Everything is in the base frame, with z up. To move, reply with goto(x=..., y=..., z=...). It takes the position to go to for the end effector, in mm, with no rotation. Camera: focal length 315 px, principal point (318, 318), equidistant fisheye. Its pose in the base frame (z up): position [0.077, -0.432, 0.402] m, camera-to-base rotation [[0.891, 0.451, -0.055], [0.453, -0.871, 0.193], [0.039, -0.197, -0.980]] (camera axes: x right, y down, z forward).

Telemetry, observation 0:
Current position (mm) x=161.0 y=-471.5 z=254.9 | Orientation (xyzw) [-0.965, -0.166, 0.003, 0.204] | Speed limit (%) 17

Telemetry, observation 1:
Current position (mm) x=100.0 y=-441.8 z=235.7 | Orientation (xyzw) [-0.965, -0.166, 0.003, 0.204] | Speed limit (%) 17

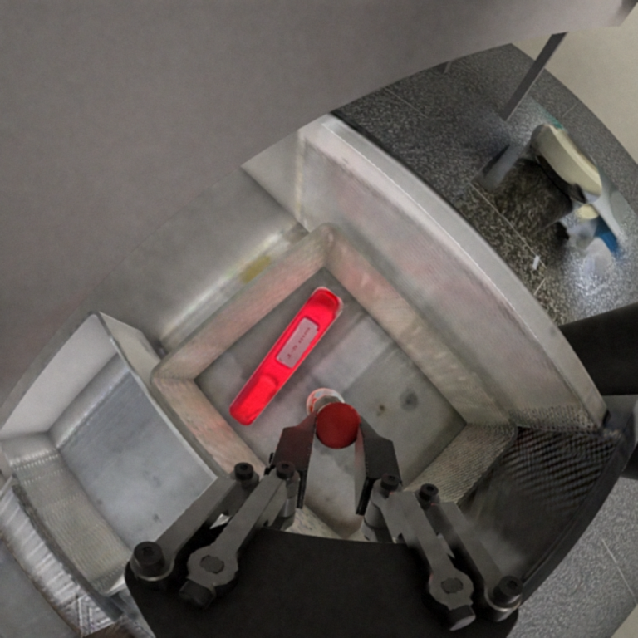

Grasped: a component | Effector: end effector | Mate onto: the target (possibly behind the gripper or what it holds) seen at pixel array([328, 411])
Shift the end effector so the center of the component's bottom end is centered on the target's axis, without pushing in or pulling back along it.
goto(x=94.5, y=-437.8, z=235.7)

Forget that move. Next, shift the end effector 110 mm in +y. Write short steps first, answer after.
Now at x=100.0 y=-441.8 z=235.7
Move by x=0.0 y=110.0 z=0.0
x: 100.0 + 0.0 = 100.0
y: -441.8 + 110.0 = -331.8
z: 235.7 + 0.0 = 235.7
=> goto(x=100.0, y=-331.8, z=235.7)
